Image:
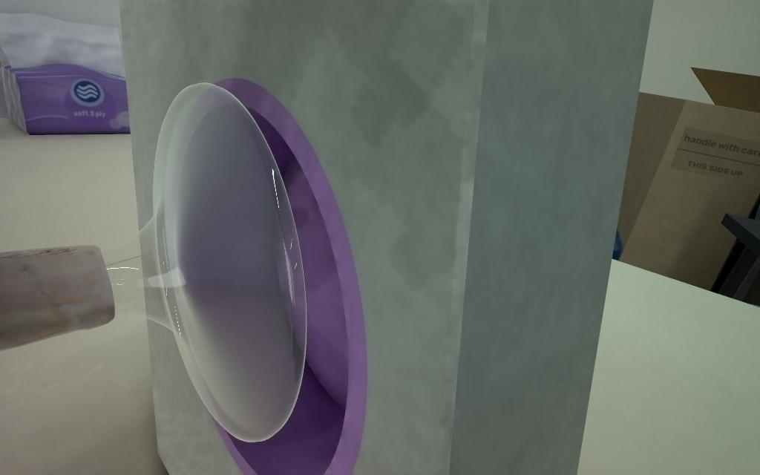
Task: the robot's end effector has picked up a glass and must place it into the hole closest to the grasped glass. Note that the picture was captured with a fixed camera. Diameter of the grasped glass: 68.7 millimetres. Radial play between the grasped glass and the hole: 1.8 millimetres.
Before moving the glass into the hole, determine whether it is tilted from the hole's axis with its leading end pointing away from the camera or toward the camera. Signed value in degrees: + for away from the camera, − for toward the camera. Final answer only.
0

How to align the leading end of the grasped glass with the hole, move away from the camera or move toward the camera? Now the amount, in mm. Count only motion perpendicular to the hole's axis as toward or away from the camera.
Toward, 4.2 mm

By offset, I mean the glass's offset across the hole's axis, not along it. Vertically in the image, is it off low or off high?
High

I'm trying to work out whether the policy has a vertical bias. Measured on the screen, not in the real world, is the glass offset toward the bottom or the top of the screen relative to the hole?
Top

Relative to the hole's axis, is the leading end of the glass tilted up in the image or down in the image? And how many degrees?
Up, 1°

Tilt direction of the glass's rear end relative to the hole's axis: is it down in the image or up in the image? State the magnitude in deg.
Down, 1°

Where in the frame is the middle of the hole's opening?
[237, 297]

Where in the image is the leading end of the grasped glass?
[216, 264]

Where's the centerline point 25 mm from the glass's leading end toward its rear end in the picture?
[66, 290]

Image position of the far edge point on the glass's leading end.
[170, 277]

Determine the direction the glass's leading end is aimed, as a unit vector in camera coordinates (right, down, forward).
[0.76, -0.13, 0.64]

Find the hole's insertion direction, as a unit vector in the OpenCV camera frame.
[0.76, -0.12, 0.64]

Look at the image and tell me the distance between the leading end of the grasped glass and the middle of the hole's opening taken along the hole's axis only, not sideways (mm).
1.3 mm

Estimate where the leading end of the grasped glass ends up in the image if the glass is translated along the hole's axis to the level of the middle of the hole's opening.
[223, 263]
